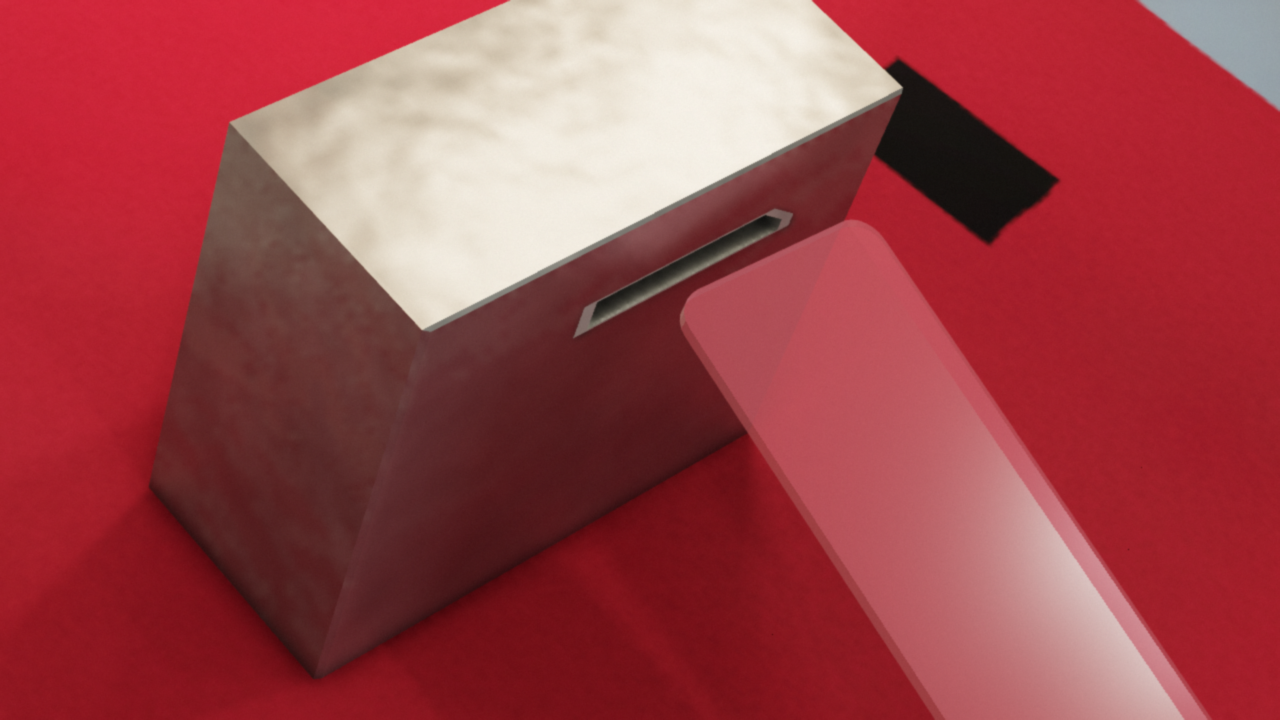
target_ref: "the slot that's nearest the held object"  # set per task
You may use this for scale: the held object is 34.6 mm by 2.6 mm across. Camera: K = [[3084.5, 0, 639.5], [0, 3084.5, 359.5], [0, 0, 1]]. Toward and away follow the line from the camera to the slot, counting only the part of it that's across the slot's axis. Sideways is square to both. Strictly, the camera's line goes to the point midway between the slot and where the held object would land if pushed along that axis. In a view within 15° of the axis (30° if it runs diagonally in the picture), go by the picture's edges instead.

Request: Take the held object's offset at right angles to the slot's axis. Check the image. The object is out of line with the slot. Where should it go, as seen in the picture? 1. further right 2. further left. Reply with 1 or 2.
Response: 2
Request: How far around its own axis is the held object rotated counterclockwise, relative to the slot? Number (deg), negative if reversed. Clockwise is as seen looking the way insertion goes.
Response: +9.1
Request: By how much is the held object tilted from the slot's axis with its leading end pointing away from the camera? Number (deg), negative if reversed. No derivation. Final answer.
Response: -4.0
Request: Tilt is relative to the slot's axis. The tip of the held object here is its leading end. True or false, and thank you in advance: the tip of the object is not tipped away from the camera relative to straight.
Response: True
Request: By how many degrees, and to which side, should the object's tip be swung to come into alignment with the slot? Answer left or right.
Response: 10.7 degrees, left
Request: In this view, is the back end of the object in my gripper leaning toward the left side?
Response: Yes
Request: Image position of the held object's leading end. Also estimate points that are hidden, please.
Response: (770, 258)
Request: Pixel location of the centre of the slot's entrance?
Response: (689, 264)
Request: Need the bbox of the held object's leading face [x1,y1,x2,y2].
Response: [676, 216, 857, 306]
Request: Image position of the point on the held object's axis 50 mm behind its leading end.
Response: (966, 551)
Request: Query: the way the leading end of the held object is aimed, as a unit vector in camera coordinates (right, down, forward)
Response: [-0.52, -0.81, 0.28]
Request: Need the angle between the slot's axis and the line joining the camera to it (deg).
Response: 68.6 deg
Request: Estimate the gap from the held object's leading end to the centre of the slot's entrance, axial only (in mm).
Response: 7 mm
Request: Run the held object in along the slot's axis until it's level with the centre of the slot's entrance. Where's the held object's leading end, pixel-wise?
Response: (736, 224)
